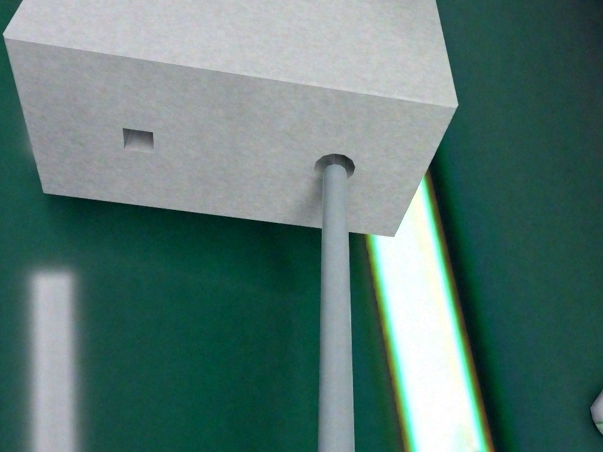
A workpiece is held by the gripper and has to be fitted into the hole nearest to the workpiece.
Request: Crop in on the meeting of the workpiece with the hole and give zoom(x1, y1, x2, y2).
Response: zoom(250, 140, 380, 270)
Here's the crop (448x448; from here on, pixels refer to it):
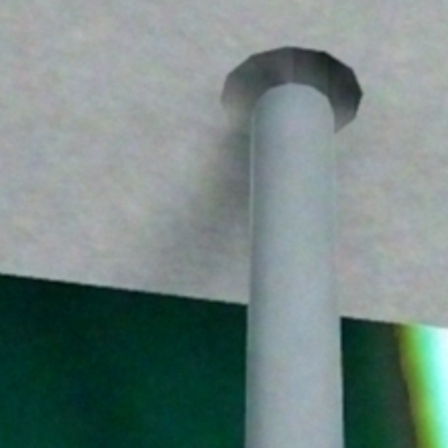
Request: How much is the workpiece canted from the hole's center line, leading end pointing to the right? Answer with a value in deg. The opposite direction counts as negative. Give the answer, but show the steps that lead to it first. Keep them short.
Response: Leading end at (292, 115)
30 mm back along its center line: (293, 363)
If it were straight, that would be at (296, 398)
The difference has a component of 2.3 px to the left
At about 13.26 px/mm, that's 2.3 / 13.26 = 0.2 mm
Its back end leans asin(0.2 / 30) = 0° that way
Final answer: 0
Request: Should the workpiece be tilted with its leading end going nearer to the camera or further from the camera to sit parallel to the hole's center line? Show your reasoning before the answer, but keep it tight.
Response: If it were straight, the workpiece would be seen about 46° from end-on
It's seen about 38° from end-on
Its back end leans 46 - 38 = 8° nearer to the camera, so its leading end points further from the camera
Final answer: Nearer
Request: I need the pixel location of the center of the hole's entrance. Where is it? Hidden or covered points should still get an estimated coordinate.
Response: (291, 97)
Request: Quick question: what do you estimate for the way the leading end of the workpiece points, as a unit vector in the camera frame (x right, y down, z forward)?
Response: [0.04, -0.69, 0.73]
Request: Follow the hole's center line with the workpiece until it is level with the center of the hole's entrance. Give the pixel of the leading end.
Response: (292, 97)
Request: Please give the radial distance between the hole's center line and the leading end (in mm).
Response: 0.1
